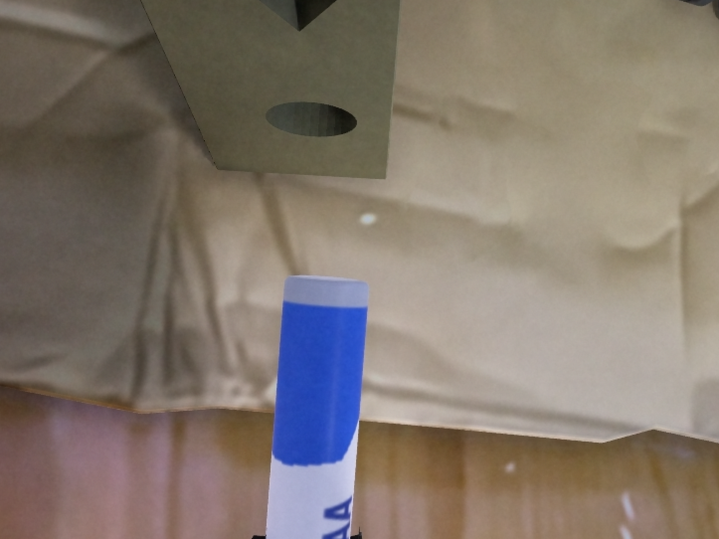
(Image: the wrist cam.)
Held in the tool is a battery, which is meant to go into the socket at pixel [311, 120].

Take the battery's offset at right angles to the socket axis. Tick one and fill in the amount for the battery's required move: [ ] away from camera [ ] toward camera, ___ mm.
Away from camera, 17.1 mm
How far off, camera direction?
17.1 mm too close to the camera.
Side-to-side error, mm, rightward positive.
4.9 mm
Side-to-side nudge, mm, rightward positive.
-4.9 mm
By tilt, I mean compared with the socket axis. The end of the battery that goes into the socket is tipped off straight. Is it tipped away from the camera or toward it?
toward
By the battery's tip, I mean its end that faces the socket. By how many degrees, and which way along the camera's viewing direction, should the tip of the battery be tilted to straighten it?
15° away from the camera
